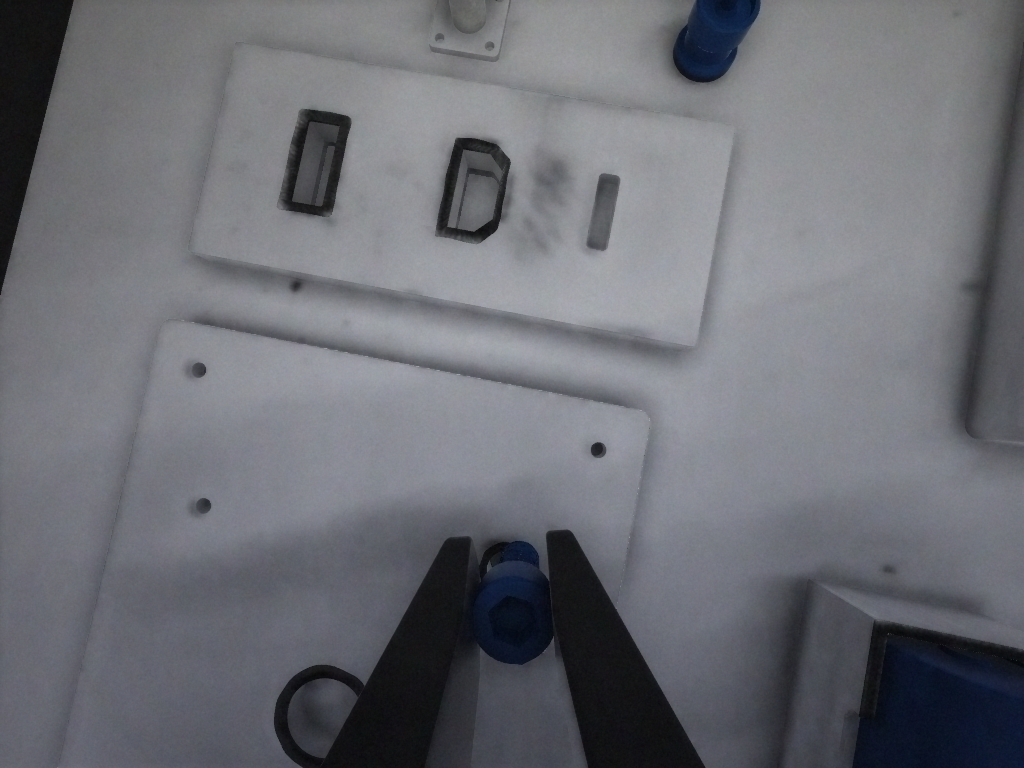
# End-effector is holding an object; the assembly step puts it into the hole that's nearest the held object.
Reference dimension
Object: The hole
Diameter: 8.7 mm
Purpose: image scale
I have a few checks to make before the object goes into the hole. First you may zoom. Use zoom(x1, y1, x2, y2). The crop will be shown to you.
zoom(430, 490, 570, 630)
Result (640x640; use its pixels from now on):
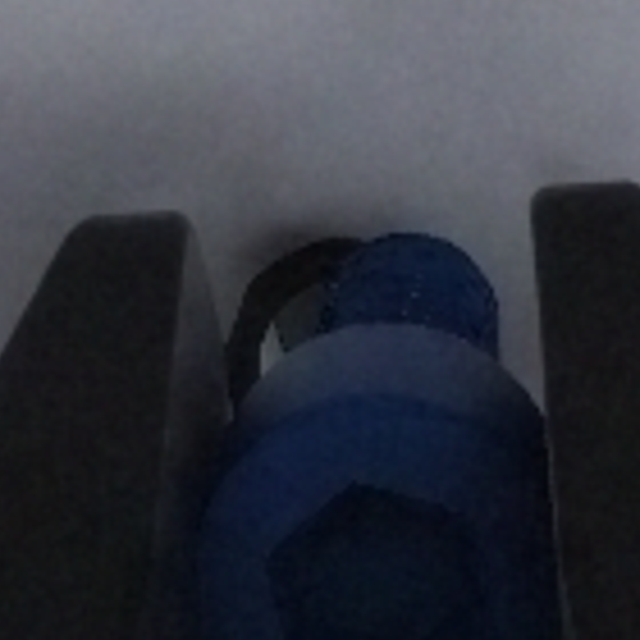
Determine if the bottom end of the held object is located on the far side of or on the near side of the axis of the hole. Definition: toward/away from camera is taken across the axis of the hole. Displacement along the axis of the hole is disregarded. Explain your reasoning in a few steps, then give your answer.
Leading end at (409, 320), hole at (351, 372)
Gap along the axis ≈ 2.5 mm
Pushed straight in, it lands at (410, 302)
Its miss has a component of 76.0 px to the near side
Scale that way ≈ 21.86 px/mm
Offset = 76.0 / 21.86 = 3.5 mm
Answer: near side
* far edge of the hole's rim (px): (343, 468)
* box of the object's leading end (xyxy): [320, 229, 498, 411]
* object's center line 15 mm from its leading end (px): (395, 445)
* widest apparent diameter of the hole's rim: 191 px
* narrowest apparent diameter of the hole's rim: 184 px
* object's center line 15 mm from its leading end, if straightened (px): (402, 449)
